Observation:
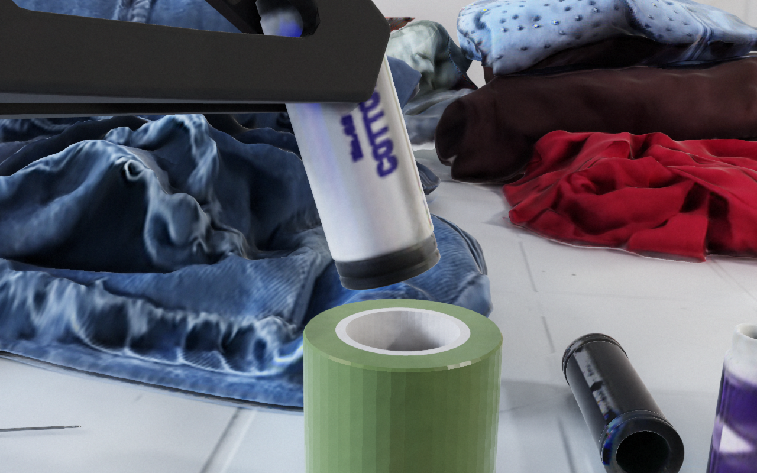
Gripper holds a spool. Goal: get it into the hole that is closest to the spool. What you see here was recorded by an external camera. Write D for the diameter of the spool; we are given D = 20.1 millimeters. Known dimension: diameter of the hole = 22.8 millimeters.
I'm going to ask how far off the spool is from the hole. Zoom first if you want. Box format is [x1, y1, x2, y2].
[180, 93, 560, 473]
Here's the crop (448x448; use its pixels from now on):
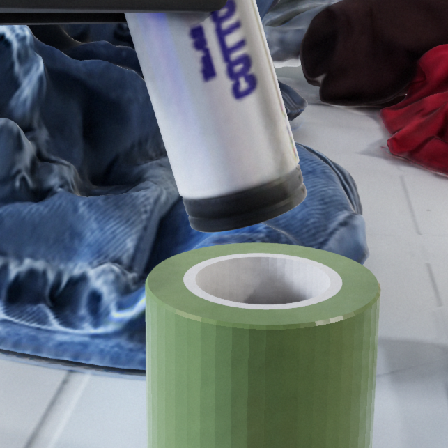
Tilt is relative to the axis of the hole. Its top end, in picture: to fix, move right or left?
right
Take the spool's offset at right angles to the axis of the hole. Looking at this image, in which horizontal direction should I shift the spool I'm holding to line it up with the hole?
To the right.
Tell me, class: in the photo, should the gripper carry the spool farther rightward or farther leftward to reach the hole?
It should carry it farther rightward.
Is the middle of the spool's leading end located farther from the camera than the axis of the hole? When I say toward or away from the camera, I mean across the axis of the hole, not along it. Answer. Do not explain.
no
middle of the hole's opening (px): (262, 279)
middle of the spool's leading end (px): (248, 209)
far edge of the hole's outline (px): (262, 256)
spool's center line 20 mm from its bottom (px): (214, 92)
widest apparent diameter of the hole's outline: 135 px
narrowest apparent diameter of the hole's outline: 47 px
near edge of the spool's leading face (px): (247, 227)
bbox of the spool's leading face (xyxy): [191, 188, 307, 233]
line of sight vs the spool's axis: 75°
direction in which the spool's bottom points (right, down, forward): [0.27, 0.94, 0.21]
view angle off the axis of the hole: 70°
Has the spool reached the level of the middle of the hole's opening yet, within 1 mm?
no
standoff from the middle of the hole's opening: 13.0 mm
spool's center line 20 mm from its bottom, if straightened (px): (251, 88)
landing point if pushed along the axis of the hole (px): (247, 284)
